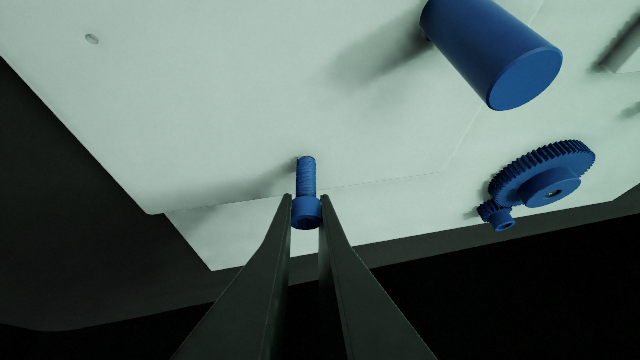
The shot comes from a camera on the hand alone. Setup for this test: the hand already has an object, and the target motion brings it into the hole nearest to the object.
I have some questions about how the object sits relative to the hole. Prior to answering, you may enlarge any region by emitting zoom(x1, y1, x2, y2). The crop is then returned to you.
zoom(260, 130, 370, 240)
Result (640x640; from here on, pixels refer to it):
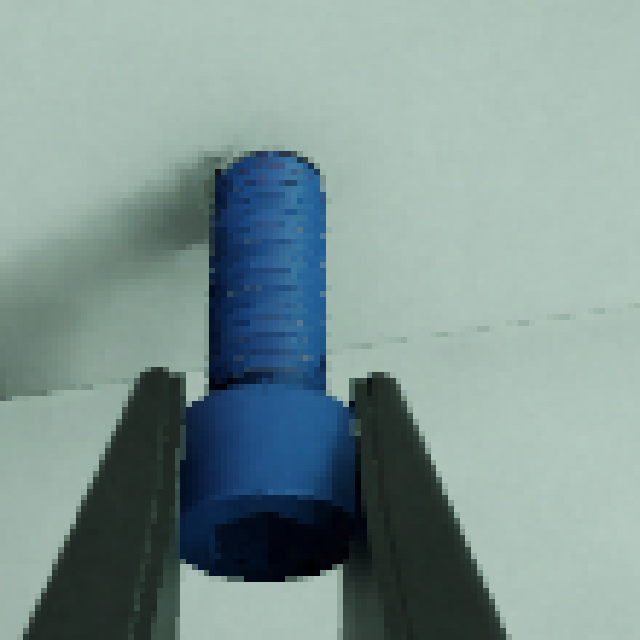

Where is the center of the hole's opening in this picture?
(262,192)

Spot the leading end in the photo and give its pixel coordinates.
(269,189)

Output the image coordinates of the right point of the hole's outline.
(321,180)

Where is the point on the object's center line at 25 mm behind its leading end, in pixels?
(270,495)

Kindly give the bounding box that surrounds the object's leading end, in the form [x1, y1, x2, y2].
[212, 152, 326, 224]

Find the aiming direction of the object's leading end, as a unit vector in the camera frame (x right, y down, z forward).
[-0.03, -0.82, 0.57]

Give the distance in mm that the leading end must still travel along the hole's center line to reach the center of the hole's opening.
3 mm

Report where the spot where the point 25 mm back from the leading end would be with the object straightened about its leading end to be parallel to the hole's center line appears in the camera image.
(332,483)

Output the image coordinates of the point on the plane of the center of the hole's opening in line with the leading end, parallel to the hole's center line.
(263,162)

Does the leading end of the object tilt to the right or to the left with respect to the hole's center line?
Right

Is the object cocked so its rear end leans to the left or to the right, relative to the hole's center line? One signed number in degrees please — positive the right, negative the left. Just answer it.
-9

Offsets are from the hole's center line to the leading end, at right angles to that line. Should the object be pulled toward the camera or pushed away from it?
pushed

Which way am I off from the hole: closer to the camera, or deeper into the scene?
Closer to the camera.
